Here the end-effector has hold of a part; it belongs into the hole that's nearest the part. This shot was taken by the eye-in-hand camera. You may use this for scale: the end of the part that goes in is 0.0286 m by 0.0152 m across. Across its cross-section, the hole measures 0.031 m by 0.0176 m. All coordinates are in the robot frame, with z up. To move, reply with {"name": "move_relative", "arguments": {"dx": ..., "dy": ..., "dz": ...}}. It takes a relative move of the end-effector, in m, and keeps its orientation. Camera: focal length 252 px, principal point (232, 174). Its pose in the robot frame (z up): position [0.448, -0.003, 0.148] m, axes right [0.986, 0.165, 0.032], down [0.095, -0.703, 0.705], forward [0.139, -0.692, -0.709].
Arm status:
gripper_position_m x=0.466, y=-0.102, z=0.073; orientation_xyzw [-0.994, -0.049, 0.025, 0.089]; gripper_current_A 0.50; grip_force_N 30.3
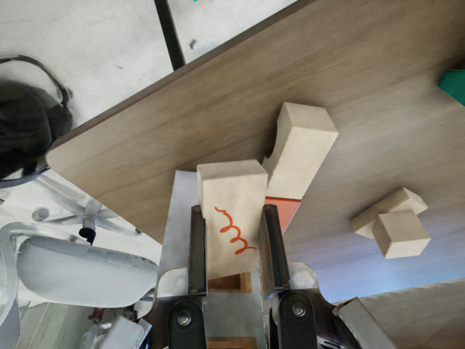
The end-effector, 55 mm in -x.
{"name": "move_relative", "arguments": {"dx": -0.055, "dy": 0.000, "dz": 0.000}}

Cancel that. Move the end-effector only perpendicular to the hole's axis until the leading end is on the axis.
{"name": "move_relative", "arguments": {"dx": -0.003, "dy": 0.000, "dz": -0.001}}
